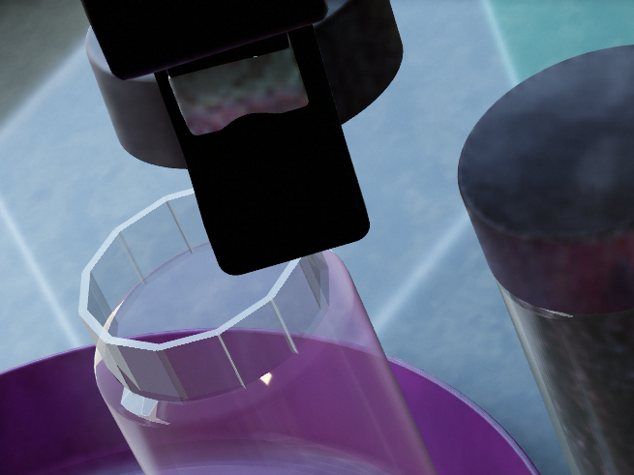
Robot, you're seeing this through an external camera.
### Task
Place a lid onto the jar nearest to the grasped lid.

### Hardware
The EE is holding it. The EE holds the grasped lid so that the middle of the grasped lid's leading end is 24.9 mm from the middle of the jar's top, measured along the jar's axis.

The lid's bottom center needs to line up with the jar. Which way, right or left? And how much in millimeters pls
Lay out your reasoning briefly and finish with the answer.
Bottom at [258, 88], jar at [191, 262]
Gap along the axis ≈ 24.9 mm
Pushed straight on, it lands at [315, 215]
Its miss has a component of 131.9 px right
Scale that way ≈ 6.7 px/mm
Offset = 131.9 / 6.7 = 19.7 mm
=> 19.7 mm left
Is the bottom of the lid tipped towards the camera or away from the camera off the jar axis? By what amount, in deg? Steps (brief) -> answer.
If it were straight, the lid would be seen about 56° from end-on
It's seen about 64° from end-on
Its top leans 64 - 56 = 8° away from the camera, so its bottom points towards the camera
=> 8 degrees towards
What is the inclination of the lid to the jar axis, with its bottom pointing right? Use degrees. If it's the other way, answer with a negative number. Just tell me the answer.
-5
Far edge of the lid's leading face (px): [227, 33]
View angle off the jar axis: 53 degrees
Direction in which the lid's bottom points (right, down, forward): [0.30, 0.80, 0.52]
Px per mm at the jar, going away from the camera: 4.0
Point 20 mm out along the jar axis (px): [142, 163]
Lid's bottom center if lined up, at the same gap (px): [130, 138]
